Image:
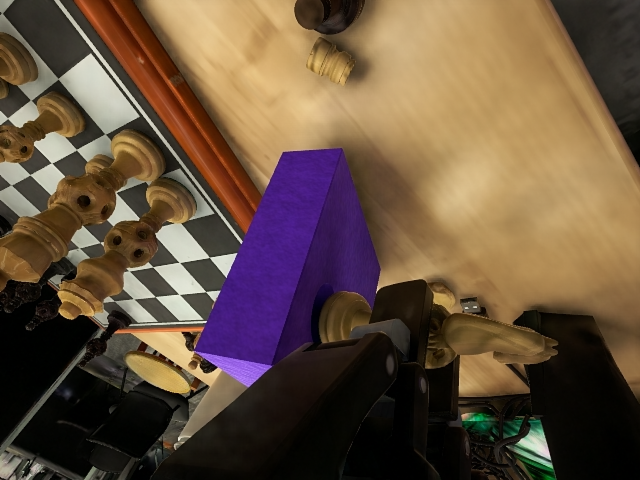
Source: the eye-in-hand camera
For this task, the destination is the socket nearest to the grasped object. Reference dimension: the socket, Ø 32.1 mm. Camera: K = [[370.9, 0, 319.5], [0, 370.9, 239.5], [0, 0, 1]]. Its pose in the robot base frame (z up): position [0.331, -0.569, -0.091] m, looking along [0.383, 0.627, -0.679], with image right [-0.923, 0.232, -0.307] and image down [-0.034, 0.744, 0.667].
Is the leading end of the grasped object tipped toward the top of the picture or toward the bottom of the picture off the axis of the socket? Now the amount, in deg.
1° down
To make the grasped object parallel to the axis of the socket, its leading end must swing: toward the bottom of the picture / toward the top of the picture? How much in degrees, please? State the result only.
1° up
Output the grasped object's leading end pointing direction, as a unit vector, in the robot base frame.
[0.91, 0.36, -0.22]
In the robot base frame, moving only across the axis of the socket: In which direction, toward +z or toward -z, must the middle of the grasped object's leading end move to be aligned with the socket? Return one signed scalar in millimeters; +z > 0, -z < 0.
-2
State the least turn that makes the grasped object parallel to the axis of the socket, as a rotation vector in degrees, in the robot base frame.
[0, -13, -21]
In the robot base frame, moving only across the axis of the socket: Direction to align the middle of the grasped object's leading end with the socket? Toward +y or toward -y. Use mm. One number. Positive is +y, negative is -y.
-2
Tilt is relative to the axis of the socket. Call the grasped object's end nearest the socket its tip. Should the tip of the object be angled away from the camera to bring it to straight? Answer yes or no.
no
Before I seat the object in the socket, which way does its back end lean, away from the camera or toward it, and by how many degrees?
Toward the camera, by 25 degrees.
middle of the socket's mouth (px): [324, 316]
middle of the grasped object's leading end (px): [341, 324]
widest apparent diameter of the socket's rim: 67 px
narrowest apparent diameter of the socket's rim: 24 px
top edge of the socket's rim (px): [328, 283]
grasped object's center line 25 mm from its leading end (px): [383, 328]
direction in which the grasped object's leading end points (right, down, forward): [-0.69, 0.09, 0.72]
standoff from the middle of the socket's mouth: 9 mm
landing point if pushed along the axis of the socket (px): [323, 321]
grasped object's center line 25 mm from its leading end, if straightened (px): [393, 330]
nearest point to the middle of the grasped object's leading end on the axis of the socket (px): [341, 318]
